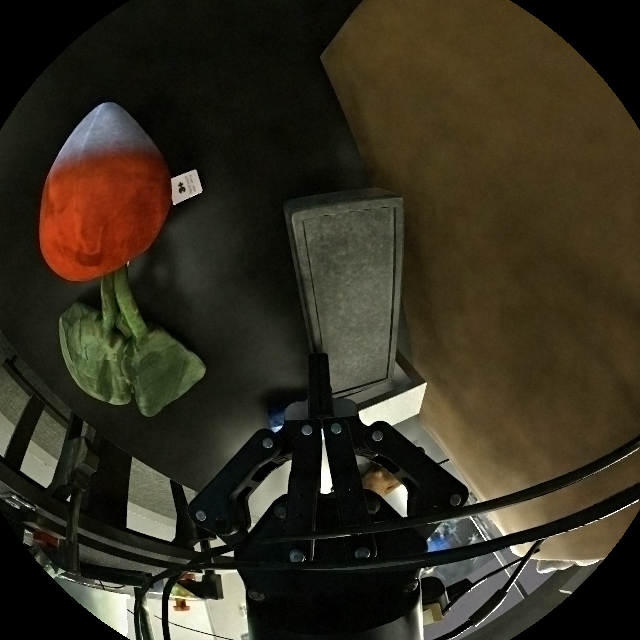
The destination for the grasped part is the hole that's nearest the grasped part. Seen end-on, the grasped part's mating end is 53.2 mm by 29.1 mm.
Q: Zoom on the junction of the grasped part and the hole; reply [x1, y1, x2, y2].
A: [150, 180, 480, 510]
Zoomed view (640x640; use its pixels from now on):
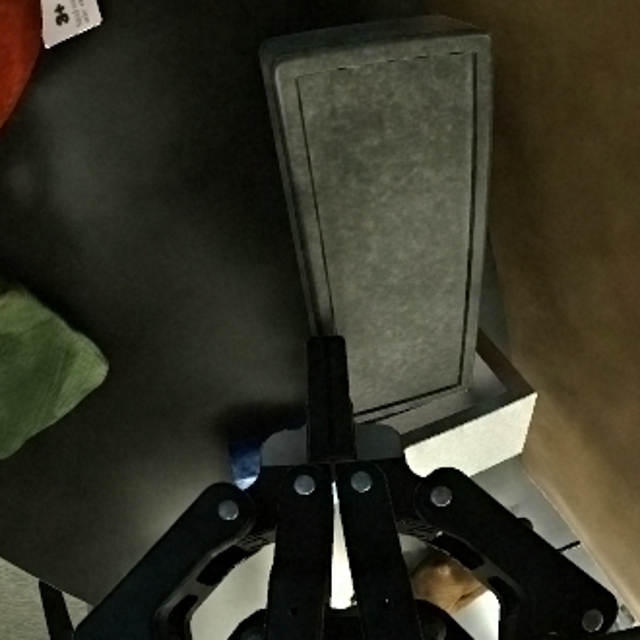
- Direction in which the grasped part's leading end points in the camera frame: [0.12, 0.79, 0.61]
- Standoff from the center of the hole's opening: 8 mm
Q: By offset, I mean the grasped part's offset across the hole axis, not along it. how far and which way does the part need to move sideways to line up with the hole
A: 15 mm right
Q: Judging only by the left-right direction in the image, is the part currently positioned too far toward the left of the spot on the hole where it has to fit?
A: Yes
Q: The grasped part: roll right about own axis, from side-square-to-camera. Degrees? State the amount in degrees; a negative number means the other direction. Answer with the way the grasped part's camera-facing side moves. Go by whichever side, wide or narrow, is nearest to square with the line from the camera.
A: 16
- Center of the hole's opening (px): (431, 389)
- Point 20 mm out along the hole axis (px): (432, 354)
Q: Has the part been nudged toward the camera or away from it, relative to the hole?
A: Toward it
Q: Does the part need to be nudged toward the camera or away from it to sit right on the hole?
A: Away from it
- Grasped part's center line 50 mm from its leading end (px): (389, 283)
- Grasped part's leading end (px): (394, 383)
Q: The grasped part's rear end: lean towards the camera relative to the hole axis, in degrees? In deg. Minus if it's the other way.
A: 3
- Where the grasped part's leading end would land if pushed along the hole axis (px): (395, 396)
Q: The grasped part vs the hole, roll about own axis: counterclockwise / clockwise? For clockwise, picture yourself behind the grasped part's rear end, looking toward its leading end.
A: Clockwise
